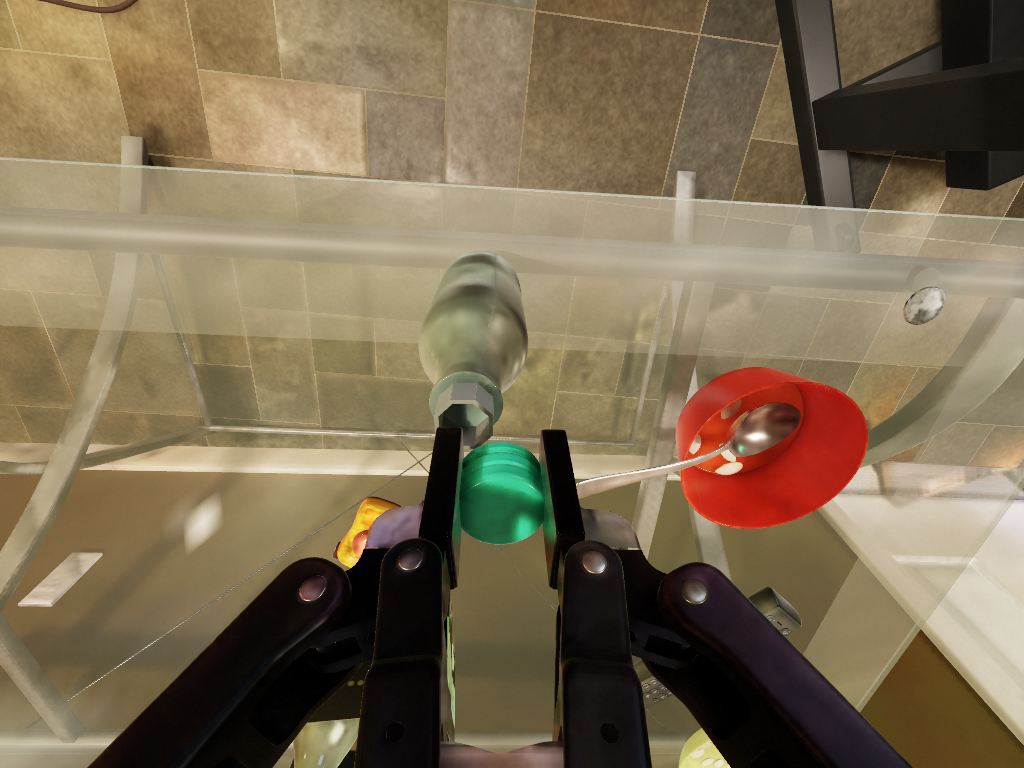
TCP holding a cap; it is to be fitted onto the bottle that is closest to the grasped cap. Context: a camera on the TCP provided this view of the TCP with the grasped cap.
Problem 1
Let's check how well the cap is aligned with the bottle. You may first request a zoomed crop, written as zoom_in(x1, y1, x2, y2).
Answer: zoom_in(390, 320, 630, 560)
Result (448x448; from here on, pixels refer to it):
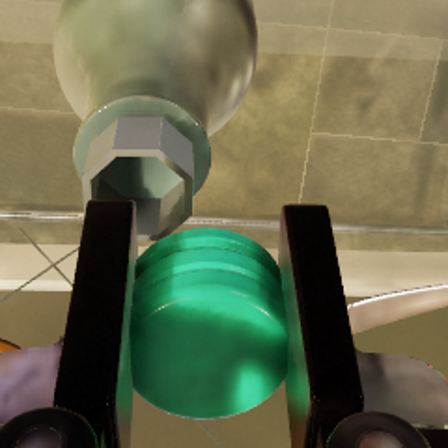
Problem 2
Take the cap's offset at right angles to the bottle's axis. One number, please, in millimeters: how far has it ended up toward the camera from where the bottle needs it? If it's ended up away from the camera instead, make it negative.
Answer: -6.3 mm
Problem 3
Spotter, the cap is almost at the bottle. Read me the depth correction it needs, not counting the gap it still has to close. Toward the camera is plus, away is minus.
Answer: +6.3 mm
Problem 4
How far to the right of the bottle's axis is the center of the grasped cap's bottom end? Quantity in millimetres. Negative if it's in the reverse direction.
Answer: 12.1
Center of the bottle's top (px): (137, 197)
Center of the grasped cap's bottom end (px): (204, 291)
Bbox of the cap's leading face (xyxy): [125, 226, 283, 351]
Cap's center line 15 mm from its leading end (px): (207, 358)
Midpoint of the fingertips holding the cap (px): (208, 243)
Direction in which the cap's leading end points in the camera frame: [-0.05, -0.47, 0.88]
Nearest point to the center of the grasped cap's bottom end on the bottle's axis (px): (130, 255)
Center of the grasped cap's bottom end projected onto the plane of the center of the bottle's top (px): (204, 231)
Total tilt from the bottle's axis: 1°
